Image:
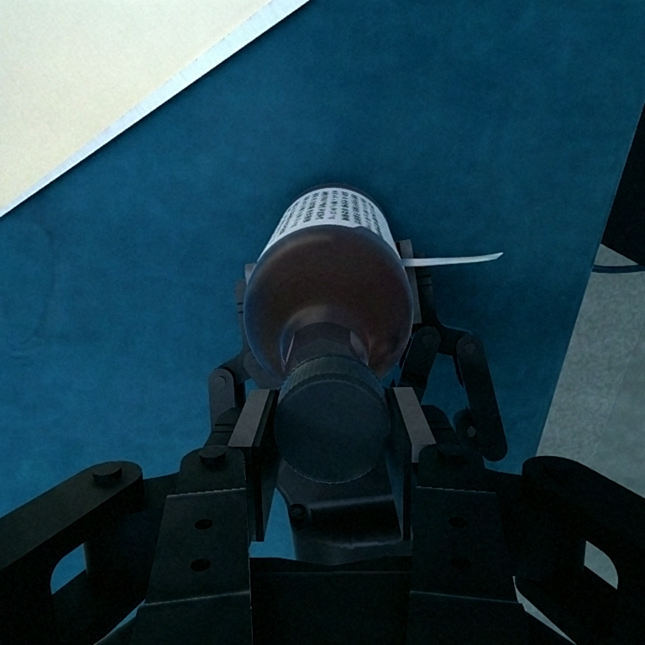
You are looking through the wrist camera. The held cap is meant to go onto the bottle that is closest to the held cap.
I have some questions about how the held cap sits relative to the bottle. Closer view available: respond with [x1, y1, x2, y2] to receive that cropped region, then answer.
[270, 290, 440, 460]
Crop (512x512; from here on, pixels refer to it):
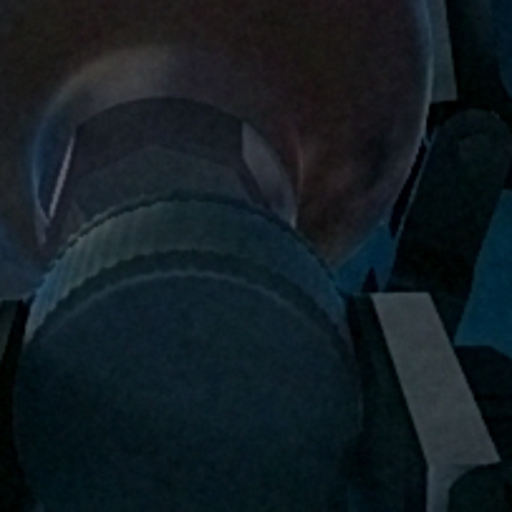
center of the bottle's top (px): (164, 243)
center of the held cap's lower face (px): (188, 342)
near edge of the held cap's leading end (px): (196, 187)
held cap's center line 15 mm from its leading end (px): (187, 406)
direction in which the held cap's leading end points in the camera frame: [0.02, -0.22, 0.97]
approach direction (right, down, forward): [0.03, -0.35, 0.94]
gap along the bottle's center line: 15 mm
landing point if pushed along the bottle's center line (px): (190, 272)
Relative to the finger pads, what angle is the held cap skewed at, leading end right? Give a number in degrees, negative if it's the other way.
1
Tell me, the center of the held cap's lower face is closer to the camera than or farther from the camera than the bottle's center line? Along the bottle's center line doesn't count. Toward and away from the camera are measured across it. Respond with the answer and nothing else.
farther
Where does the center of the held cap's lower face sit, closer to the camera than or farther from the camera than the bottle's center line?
farther
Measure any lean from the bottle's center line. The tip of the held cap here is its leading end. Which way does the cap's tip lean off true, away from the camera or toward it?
Away
